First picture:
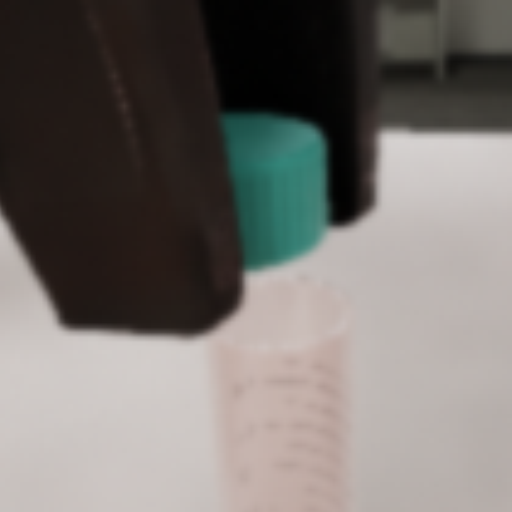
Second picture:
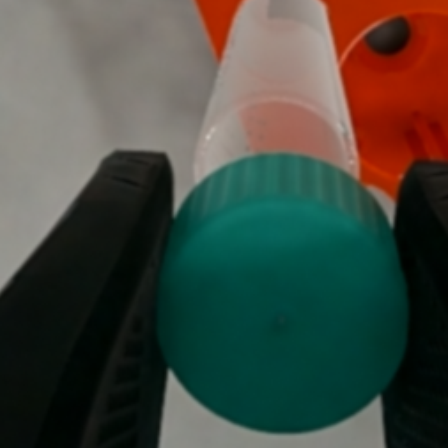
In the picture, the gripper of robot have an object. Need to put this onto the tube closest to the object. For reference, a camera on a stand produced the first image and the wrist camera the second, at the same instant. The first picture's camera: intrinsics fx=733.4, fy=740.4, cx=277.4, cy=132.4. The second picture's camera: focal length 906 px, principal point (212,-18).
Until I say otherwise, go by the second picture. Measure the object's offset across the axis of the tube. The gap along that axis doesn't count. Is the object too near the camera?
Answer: No

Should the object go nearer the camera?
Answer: Yes
